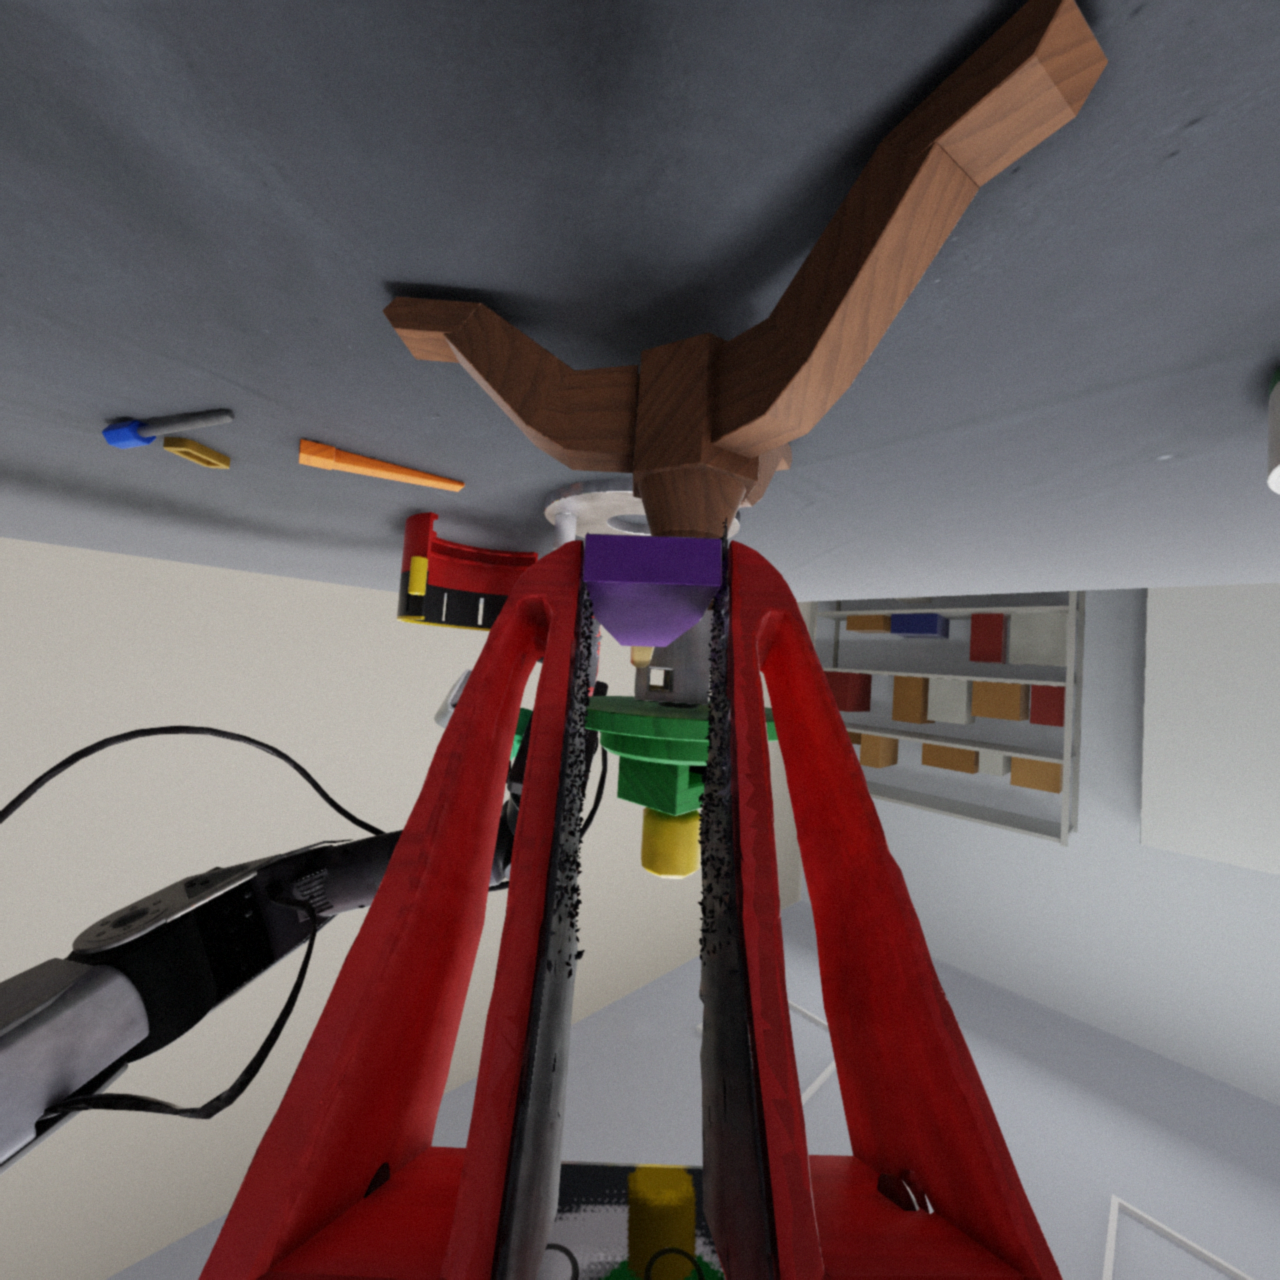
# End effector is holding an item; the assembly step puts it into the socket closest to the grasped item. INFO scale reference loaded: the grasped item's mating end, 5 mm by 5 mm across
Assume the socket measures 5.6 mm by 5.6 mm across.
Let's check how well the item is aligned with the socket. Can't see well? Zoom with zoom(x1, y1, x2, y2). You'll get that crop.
zoom(560, 620, 670, 730)
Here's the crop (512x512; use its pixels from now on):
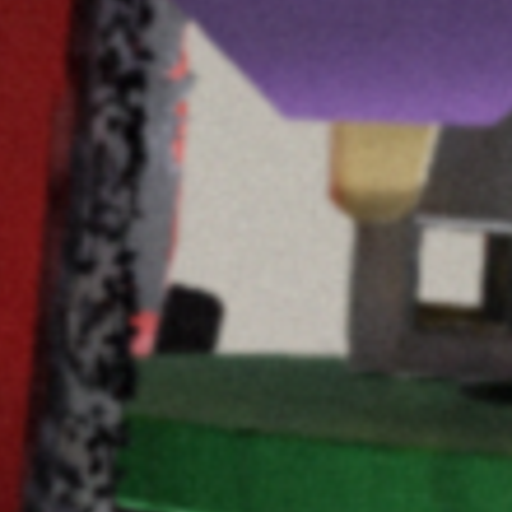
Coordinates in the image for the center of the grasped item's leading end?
[373, 179]
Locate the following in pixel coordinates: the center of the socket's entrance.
[466, 279]
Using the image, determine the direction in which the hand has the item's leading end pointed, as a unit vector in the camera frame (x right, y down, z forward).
[-0.02, 0.19, 0.98]
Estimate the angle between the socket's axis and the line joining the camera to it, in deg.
4 degrees
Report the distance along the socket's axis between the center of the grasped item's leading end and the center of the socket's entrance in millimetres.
Can't tell exactly when looking along the axis: about 0 to 14 mm. A look from the side would help.
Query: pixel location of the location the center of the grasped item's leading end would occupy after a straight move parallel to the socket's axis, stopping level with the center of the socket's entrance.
[372, 180]
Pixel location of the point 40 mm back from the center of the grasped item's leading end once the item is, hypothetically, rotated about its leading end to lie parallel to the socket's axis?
[392, 174]
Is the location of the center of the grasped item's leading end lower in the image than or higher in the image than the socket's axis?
higher
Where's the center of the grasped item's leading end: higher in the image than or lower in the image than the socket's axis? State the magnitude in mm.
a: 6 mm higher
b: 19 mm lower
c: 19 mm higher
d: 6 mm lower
a
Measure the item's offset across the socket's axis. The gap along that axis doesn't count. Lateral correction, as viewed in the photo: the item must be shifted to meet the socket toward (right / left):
Right
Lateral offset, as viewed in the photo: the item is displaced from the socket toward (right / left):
Left
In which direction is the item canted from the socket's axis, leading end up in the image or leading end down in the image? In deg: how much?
down, 9 degrees
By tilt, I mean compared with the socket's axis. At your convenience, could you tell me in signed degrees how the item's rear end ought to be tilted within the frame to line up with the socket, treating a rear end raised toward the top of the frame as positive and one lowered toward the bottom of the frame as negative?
-9°
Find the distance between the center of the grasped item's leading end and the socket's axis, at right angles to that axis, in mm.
8 mm
